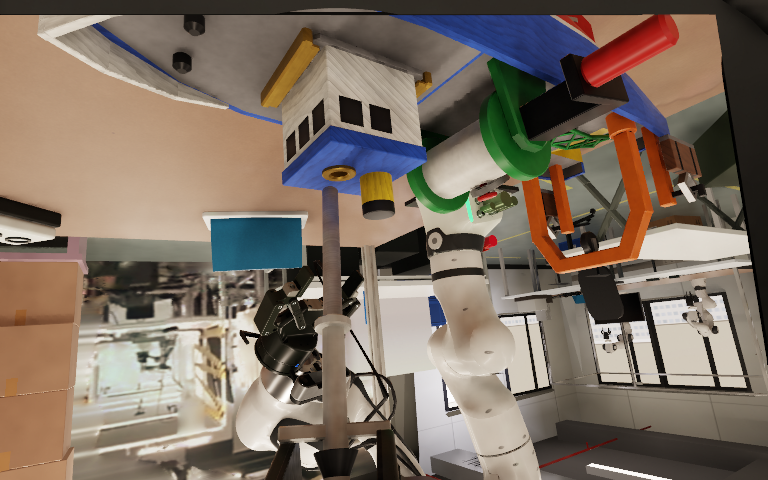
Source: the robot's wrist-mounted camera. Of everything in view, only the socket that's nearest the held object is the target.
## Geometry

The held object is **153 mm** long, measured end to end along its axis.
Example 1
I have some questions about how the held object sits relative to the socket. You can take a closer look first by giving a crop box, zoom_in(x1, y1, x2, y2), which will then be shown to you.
zoom_in(280, 150, 380, 250)
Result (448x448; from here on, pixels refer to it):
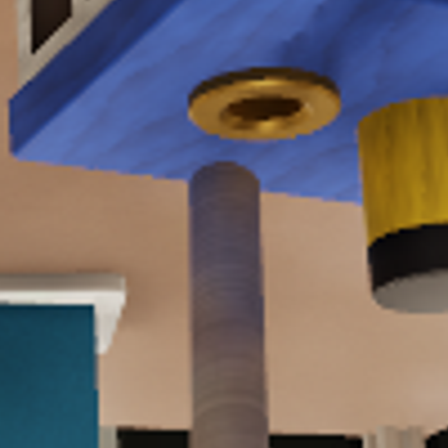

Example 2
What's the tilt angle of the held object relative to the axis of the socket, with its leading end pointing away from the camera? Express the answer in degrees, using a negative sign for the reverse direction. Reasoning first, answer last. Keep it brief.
If it were straight, the held object would be seen about 70° from end-on
It's seen about 49° from end-on
Its back end leans 70 - 49 = 21° nearer to the camera, so its leading end points further from the camera
Answer: 21

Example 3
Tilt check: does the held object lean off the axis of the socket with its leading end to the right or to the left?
Right

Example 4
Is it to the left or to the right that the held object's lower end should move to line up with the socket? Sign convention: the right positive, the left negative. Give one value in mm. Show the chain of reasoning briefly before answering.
Leading end at (224, 173), socket at (265, 114)
Gap along the axis ≈ 4.5 mm
Pushed straight in, it lands at (221, 136)
Its miss has a component of 45.6 px to the left
Scale that way ≈ 8.92 px/mm
Offset = 45.6 / 8.92 = 5.1 mm
Answer: 5.1

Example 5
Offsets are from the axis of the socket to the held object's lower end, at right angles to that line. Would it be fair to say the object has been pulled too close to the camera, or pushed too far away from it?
pushed

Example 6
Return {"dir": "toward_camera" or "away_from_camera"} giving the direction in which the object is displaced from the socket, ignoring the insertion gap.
{"dir": "away_from_camera"}
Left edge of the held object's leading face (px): (191, 174)
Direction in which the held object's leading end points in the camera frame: [-0.09, -0.83, 0.56]
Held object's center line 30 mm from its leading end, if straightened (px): (241, 430)
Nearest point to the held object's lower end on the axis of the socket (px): (268, 152)
